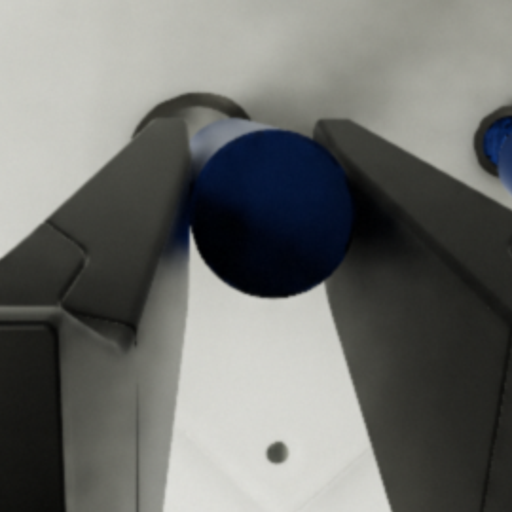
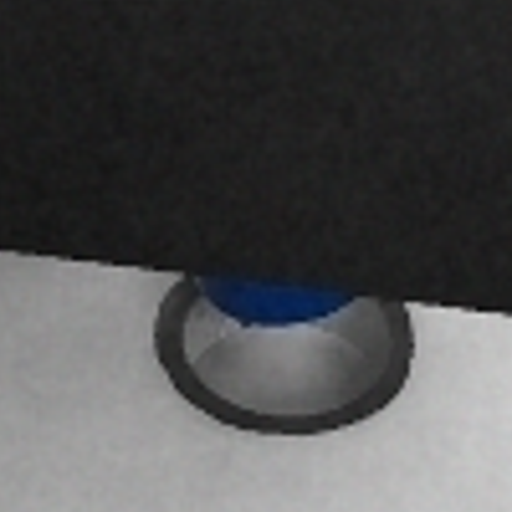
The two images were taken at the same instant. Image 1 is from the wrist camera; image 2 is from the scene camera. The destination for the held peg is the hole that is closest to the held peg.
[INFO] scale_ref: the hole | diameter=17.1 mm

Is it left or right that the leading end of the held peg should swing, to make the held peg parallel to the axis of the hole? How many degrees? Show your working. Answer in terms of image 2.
Leading end at (291, 255)
10 mm back along its center line: (267, 169)
If it were straight, that would be at (296, 164)
The difference has a component of 28.3 px left
At about 12.88 px/mm, that's 28.3 / 12.88 = 2.2 mm
Its tail end leans asin(2.2 / 10) = 13° that way, so its leading end points right
Answer: left, 13°
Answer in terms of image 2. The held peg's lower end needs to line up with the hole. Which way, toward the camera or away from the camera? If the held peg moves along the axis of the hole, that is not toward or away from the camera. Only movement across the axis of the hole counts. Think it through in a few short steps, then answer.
Image 2: leading end at (291, 255), hole at (288, 336)
Image 1: leading end at (233, 172), hole at (196, 161)
Let g be the gap along the axis, d the offset away from image 2's camera, and s the offset to the right in image 2
s ≈ 0.0 mm
In image 2 it looks 6.7 mm out along the axis: 0.67 g + 0.74 d = 6.7
In image 1 it looks 5.1 mm across the axis (right is positive): 0.95 d - 0.3 s = 5.1
Solving: g = 4.1 mm, d = 5.4 mm
Answer: toward
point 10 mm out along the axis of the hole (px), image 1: (200, 181)
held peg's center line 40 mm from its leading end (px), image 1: (263, 203)
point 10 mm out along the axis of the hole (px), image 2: (292, 250)
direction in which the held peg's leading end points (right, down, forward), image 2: [0.10, 0.61, 0.79]
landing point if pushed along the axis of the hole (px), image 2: (289, 290)
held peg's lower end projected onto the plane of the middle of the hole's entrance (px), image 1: (230, 164)
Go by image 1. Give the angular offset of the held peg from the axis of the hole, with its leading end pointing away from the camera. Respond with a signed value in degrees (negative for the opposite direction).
13
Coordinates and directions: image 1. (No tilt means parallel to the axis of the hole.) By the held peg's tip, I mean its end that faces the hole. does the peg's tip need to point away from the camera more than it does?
no
